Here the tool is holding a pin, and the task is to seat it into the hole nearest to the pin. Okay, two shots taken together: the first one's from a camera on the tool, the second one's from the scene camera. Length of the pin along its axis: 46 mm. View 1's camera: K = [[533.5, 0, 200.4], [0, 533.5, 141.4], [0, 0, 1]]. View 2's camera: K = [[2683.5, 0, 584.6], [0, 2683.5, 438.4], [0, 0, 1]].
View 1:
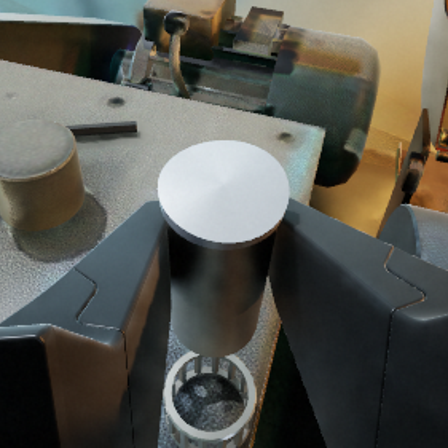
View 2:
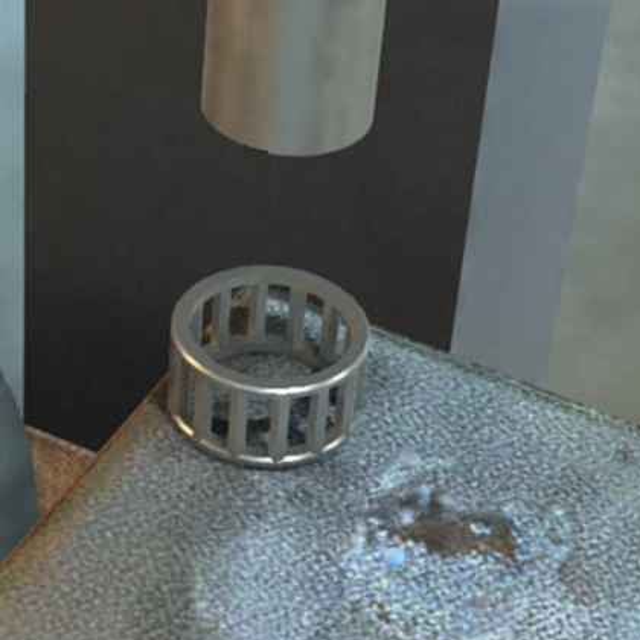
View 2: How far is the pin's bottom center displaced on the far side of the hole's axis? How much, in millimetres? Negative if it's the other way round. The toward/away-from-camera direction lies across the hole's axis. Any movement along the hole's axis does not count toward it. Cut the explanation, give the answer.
-2.2
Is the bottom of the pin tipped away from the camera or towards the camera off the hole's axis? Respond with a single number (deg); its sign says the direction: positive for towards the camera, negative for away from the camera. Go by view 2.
4
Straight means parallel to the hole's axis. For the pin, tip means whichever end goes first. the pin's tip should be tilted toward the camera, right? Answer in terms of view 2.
no
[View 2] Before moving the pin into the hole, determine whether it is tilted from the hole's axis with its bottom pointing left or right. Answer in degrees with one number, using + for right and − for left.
0
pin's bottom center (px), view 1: x=213, y=314
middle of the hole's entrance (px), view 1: x=209, y=390
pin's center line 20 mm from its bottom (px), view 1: x=217, y=268
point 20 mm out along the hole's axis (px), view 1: x=212, y=353
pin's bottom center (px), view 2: x=287, y=113
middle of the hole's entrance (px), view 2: x=271, y=325
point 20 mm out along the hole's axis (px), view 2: x=282, y=197
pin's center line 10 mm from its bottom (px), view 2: x=293, y=37
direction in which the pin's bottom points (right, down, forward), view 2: [-0.14, 0.79, 0.60]
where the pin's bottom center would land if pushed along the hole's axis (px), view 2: x=268, y=336
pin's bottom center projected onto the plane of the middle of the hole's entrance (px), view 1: x=209, y=382
